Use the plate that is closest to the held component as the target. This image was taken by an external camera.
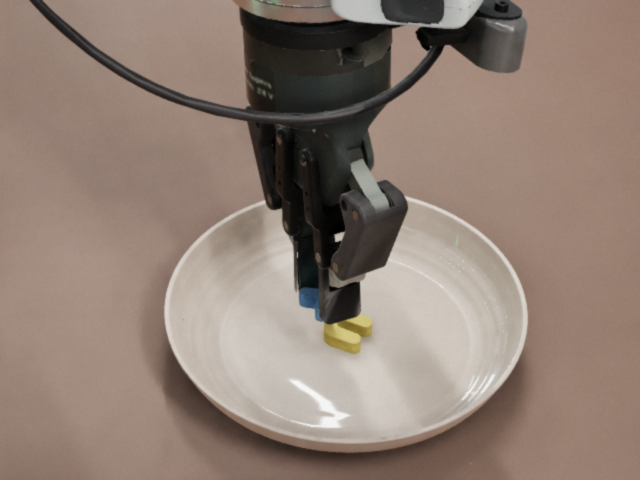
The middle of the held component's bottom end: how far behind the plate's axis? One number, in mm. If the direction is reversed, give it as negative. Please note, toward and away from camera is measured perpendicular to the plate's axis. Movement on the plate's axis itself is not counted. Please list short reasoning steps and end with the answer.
Lower end at (327, 306), plate at (346, 308)
Gap along the axis ≈ 7.5 mm
Pushed straight in, it lands at (326, 316)
Its miss has a component of 8.4 px toward the viewer
Scale that way ≈ 1.28 px/mm
Offset = 8.4 / 1.28 = 6.6 mm
So: -6.6
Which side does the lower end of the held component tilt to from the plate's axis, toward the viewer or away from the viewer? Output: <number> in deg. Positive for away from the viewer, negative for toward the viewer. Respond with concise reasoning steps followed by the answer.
If it were straight, the held component would be seen about 46° from end-on
It's seen about 56° from end-on
Its upper end leans 56 - 46 = 10° away from the viewer, so its lower end points toward the viewer
So: -10
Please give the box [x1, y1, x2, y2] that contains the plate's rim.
[169, 192, 520, 438]
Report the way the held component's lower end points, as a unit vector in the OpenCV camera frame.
[0.05, 0.84, 0.54]
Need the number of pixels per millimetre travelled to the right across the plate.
1.8
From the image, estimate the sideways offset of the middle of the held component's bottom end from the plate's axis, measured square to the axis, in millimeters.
12.3 mm
